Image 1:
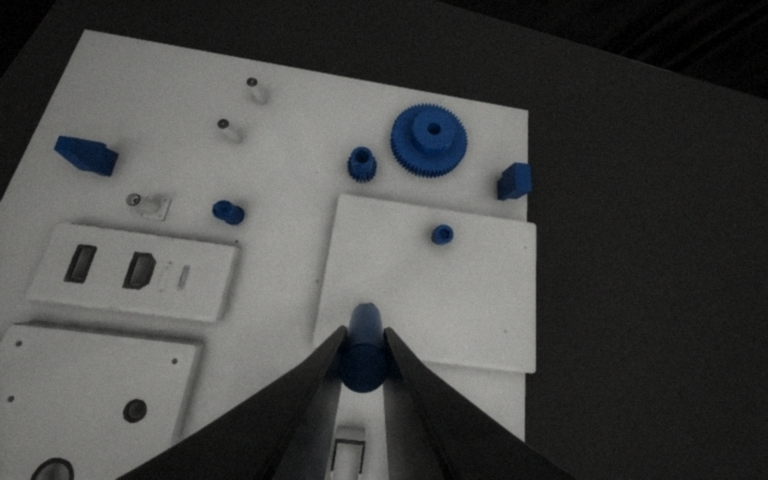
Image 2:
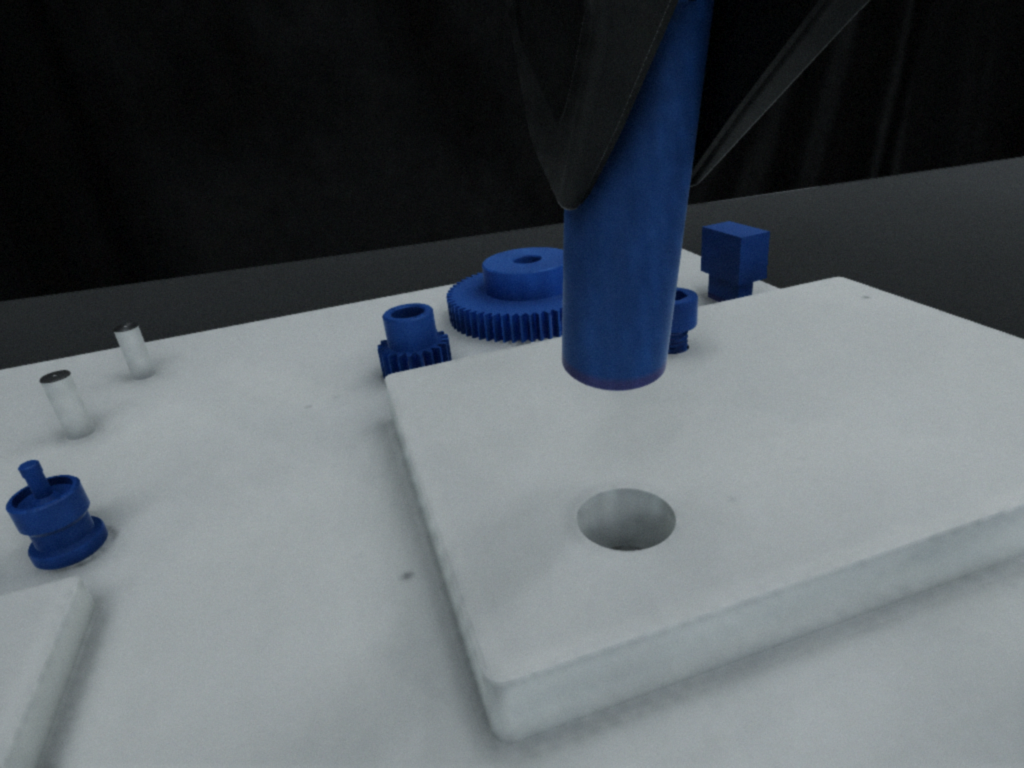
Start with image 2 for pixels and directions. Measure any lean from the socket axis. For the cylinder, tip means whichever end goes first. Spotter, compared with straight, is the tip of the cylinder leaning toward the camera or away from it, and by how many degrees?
Away from the camera, 9°
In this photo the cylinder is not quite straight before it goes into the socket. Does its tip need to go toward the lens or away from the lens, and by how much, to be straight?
Toward the lens, 9°
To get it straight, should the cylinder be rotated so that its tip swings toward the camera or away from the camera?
Toward the camera
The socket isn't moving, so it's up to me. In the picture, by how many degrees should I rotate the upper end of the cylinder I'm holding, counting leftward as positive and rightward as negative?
5°
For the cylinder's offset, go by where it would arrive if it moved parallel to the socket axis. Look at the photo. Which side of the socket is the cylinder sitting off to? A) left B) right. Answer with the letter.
A
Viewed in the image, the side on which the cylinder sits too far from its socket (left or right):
Left
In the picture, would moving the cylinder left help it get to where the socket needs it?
No
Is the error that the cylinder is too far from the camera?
Yes
